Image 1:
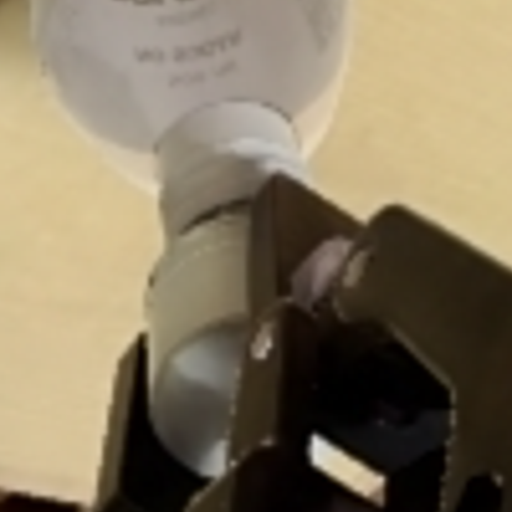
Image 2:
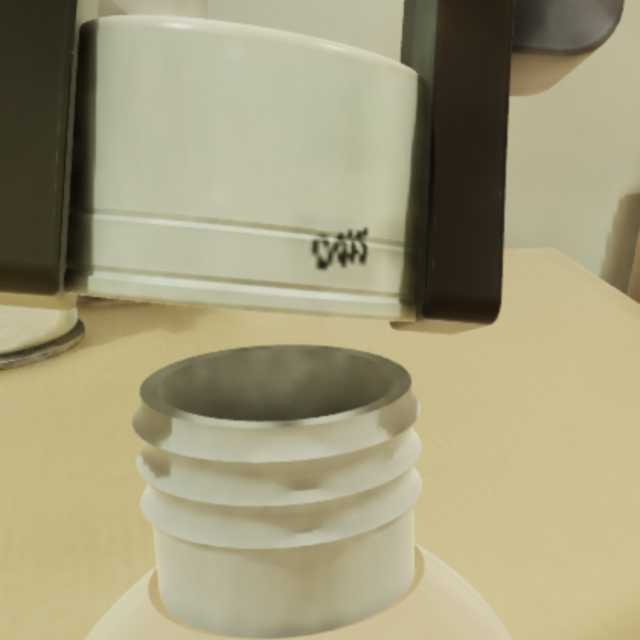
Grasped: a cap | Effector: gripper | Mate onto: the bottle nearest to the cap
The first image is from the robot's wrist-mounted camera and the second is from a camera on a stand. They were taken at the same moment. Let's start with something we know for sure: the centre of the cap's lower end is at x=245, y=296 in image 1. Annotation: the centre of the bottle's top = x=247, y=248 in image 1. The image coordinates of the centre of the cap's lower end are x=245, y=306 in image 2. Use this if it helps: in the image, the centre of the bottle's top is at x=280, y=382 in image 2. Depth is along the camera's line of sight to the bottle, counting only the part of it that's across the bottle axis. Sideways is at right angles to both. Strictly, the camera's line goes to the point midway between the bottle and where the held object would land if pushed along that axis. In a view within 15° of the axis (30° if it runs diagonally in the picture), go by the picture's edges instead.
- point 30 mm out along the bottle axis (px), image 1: x=286, y=414
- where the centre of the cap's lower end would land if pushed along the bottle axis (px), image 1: x=237, y=257
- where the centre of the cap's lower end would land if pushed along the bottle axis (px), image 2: x=250, y=383

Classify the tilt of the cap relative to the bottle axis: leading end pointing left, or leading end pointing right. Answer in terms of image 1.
right

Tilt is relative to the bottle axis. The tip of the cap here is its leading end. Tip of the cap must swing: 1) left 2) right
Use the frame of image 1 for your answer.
1
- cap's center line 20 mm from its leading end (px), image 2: x=258, y=92

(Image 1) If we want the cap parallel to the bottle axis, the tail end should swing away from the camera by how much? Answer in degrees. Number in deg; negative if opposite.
15
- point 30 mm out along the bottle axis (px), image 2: x=261, y=63

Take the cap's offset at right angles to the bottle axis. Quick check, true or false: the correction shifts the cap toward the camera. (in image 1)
True
